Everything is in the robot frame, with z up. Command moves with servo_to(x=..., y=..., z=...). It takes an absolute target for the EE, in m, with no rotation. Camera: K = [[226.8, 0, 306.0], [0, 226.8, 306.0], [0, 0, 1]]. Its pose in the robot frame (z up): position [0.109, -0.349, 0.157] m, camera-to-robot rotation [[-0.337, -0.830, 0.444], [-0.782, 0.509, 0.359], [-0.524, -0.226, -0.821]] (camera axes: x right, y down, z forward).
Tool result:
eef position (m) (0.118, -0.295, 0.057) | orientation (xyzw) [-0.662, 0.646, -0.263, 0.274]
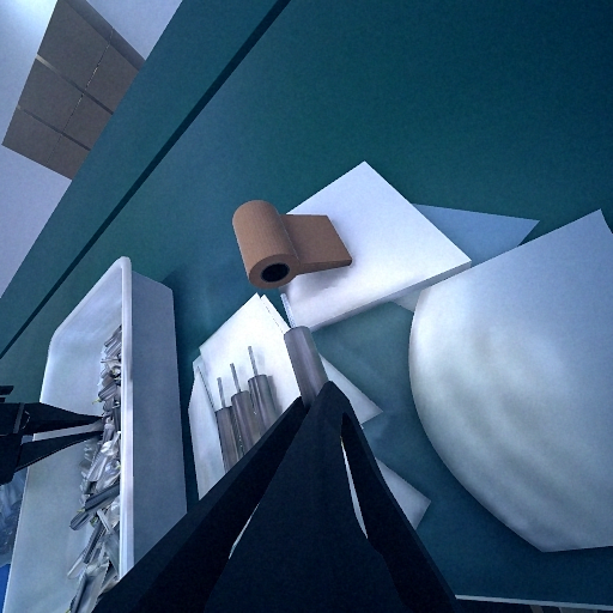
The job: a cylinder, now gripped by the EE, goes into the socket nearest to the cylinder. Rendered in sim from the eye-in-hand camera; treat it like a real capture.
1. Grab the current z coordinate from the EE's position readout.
0.057 m
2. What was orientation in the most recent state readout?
[-0.662, 0.646, -0.263, 0.274]
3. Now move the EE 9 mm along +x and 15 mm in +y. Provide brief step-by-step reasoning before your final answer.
Now at (0.118, -0.295, 0.057)
Move by (0.009, 0.015, 0.000)
x: 0.118 + 0.009 = 0.127
y: -0.295 + 0.015 = -0.280
z: 0.057 + 0.000 = 0.057
=> servo_to(x=0.127, y=-0.280, z=0.057)
